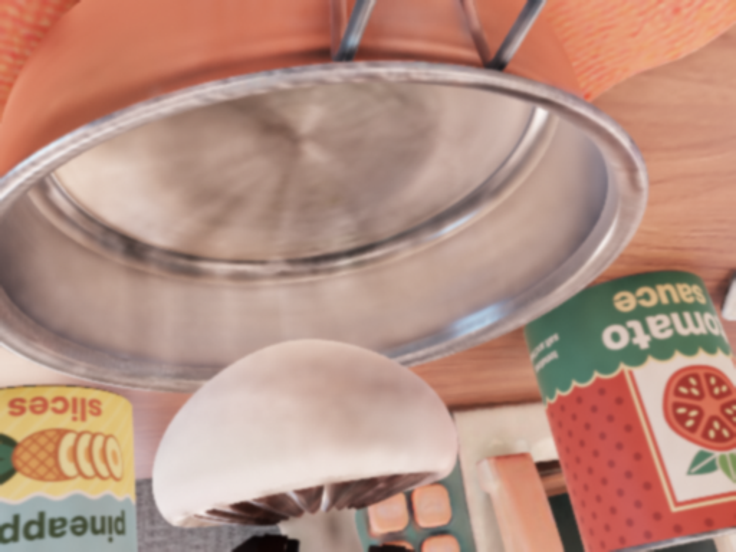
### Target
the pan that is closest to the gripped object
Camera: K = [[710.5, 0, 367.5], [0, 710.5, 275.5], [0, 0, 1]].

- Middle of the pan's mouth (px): [317, 292]
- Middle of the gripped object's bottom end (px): [291, 345]
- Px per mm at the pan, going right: 6.5
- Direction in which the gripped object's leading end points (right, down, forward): [-0.18, -0.91, 0.36]
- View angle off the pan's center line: 66 degrees
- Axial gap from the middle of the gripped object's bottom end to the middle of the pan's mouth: 5.3 mm
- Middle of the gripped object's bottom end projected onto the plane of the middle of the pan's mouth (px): [287, 314]
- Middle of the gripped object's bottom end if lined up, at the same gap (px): [322, 324]
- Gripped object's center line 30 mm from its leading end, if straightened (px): [318, 541]
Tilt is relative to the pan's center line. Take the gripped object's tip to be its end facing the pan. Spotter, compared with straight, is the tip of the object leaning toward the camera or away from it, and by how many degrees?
Toward the camera, 3°
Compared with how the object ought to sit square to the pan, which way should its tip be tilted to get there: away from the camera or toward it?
Away from the camera
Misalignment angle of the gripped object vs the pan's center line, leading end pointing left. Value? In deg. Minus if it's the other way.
+1
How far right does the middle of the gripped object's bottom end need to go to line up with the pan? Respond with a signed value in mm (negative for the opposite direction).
+5.2
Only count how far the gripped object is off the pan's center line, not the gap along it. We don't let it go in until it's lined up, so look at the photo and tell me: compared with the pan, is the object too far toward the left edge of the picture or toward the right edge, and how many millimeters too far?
Toward the left edge, 5.2 mm
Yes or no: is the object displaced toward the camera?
No
